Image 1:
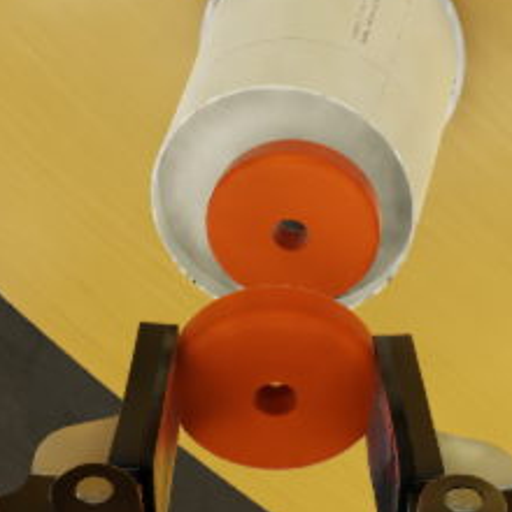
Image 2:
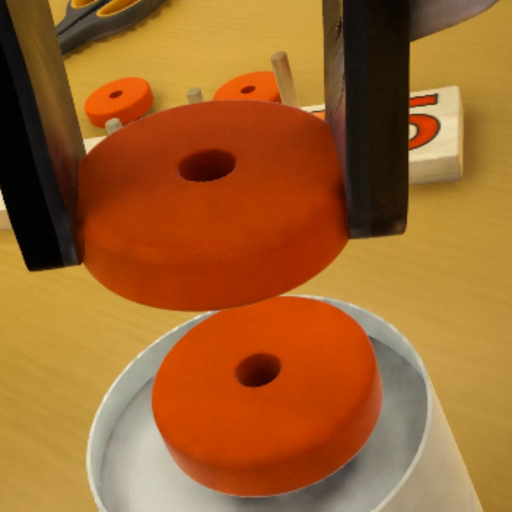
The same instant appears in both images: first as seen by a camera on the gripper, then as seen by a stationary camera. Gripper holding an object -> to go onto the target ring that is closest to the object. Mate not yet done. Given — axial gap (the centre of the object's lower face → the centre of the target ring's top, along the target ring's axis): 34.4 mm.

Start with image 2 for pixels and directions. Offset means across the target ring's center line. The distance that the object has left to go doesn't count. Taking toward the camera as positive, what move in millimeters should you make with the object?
-8.0 mm
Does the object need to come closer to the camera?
No.
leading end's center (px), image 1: (275, 365)
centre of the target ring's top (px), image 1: (290, 235)
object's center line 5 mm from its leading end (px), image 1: (276, 382)
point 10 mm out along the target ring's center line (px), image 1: (283, 260)
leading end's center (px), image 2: (216, 226)
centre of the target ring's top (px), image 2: (257, 368)
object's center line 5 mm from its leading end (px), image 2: (211, 196)
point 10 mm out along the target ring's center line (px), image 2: (241, 324)
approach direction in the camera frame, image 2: [0.30, 0.77, 0.57]
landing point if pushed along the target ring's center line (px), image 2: (277, 399)
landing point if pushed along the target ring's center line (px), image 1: (300, 267)
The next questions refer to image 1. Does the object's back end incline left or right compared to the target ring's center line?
right
